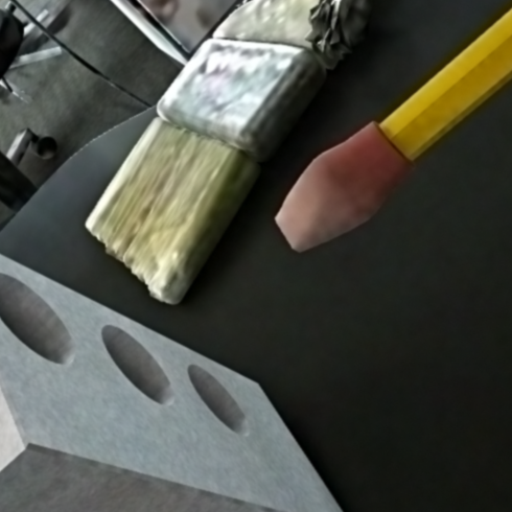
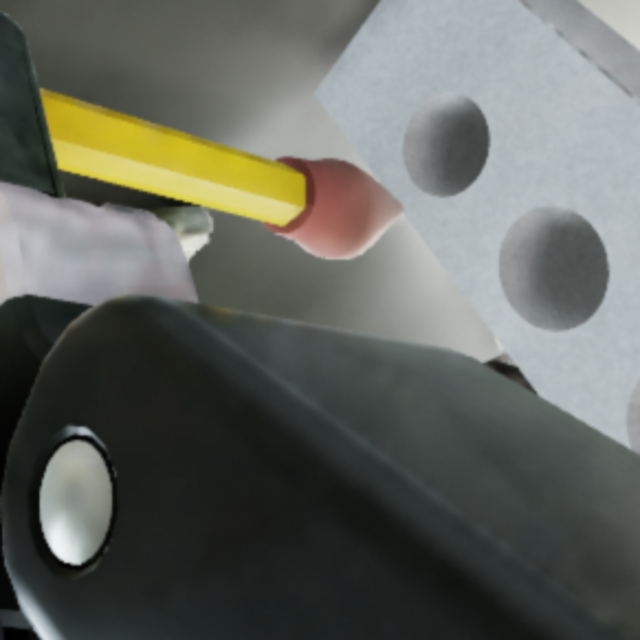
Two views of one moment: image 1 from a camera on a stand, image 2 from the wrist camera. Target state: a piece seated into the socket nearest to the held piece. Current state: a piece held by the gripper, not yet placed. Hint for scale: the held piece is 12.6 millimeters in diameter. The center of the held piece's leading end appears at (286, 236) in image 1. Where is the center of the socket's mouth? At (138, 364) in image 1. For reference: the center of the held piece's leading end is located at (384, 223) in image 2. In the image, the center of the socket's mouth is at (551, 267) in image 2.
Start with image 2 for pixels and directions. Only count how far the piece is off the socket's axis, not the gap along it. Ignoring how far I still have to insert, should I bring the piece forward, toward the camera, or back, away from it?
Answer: I should bring it forward.
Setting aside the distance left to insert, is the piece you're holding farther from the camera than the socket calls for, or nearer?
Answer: Farther
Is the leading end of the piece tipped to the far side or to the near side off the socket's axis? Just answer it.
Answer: far side
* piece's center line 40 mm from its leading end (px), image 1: (504, 49)
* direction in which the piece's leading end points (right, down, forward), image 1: [-0.64, 0.60, 0.47]
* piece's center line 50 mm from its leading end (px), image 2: (112, 147)
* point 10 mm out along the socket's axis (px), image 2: (507, 256)
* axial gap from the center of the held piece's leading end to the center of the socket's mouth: 33 mm
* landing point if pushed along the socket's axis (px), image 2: (538, 262)
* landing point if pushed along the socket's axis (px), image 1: (142, 363)
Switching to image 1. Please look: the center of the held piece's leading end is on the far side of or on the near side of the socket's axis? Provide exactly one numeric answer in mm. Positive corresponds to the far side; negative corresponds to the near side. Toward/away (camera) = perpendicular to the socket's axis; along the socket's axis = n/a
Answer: 2
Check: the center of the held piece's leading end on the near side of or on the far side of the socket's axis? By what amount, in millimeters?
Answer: far side, 2 mm
